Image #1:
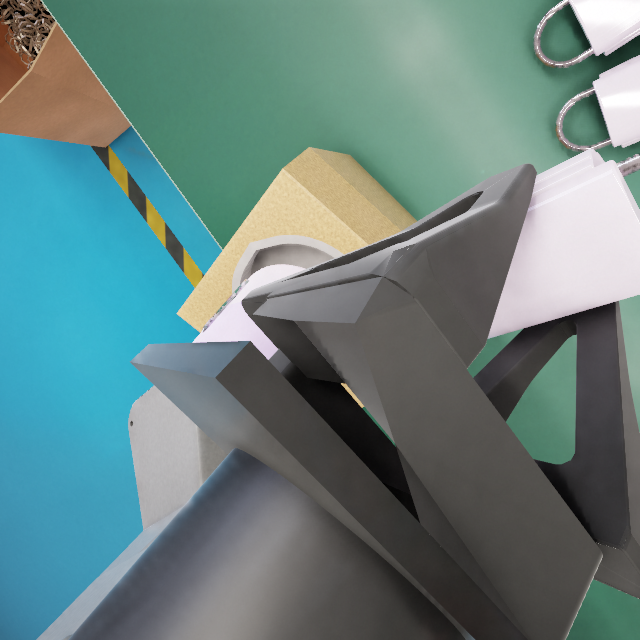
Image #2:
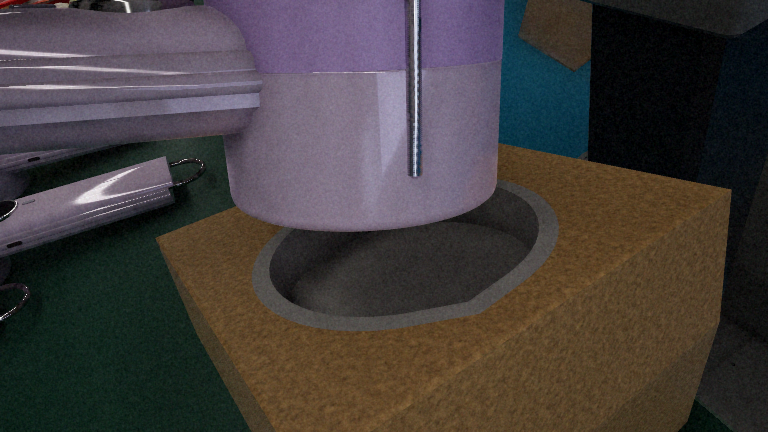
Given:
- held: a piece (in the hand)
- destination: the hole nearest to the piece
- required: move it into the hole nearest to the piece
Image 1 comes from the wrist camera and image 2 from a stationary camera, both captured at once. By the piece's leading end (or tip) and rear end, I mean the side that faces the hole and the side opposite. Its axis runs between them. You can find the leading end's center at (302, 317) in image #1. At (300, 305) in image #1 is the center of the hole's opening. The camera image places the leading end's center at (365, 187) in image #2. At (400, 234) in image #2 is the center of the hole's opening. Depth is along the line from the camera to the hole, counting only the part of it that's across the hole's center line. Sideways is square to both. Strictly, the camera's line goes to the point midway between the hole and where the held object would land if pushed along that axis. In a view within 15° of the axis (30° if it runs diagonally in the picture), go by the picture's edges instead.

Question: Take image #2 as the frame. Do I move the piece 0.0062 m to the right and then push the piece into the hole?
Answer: No. Swing the piece's rear end 10 deg to the left and 5 deg nearer to the camera, pivoting on its leading end. Then make that move, and slide it straight in.
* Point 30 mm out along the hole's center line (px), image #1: (280, 337)
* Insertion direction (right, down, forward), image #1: [0.28, -0.53, 0.80]
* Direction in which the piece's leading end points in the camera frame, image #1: [0.39, -0.62, 0.68]
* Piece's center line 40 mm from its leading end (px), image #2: (356, 13)
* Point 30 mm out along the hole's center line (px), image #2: (377, 122)
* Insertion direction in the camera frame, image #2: [0.19, 0.89, 0.41]
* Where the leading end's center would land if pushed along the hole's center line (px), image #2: (376, 239)
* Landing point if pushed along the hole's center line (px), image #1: (311, 302)

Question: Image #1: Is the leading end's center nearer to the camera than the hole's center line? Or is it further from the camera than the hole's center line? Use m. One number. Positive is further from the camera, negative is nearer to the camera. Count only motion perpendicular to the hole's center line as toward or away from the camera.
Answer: -0.0049

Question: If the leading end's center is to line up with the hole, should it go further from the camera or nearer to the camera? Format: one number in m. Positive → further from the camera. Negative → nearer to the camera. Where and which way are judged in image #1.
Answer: 0.0049
